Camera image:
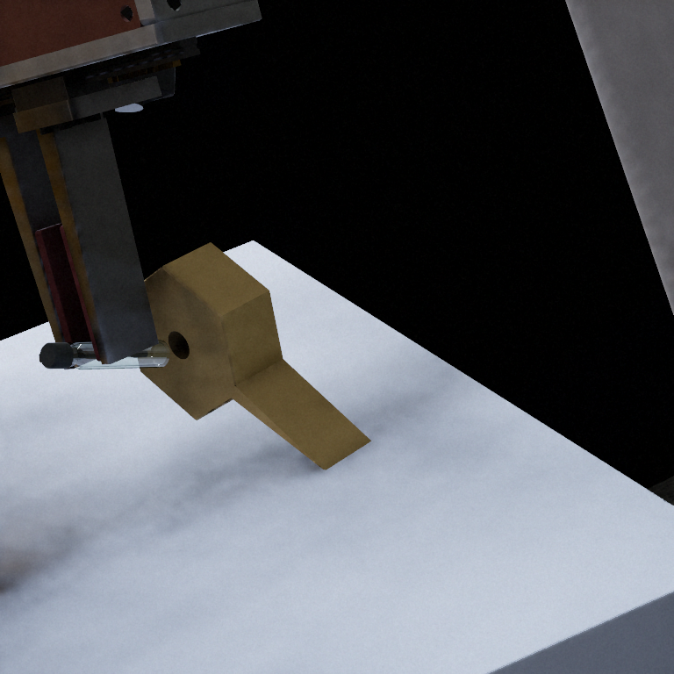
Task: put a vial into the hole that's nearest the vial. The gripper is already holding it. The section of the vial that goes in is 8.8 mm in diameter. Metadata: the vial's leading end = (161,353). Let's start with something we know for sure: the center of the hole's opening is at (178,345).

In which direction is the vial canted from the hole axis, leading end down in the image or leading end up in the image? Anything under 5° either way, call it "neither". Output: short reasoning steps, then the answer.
Leading end at (161,353)
30 mm back along its center line: (91,355)
If it were straight, that would be at (90,391)
The difference has a component of 31.9 px up in the image
At about 3.27 px/mm, that's 31.9 / 3.27 = 9.8 mm
Its back end leans asin(9.8 / 30) = 19° that way, so its leading end points down in the image
Answer: down
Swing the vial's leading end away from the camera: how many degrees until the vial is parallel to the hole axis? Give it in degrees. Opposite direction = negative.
-14
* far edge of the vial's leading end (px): (152,357)
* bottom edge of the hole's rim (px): (186,358)
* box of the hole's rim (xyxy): [168, 331, 189, 359]
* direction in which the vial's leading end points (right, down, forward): [0.64, -0.01, 0.77]
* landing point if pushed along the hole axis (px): (179,343)
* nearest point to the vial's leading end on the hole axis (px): (160,354)
